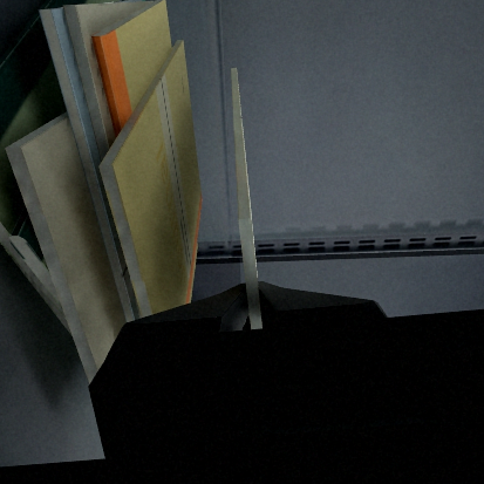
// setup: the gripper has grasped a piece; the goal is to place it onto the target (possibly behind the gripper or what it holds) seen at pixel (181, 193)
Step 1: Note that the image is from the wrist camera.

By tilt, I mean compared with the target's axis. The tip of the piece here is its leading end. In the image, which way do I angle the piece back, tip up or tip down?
Tip up

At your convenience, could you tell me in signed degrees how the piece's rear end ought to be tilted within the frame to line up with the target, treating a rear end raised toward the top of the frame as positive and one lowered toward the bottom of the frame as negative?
-3°

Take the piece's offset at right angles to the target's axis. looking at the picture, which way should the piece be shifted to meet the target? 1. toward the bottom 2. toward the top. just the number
2

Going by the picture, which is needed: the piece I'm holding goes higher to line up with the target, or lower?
higher

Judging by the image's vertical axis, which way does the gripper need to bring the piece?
Up
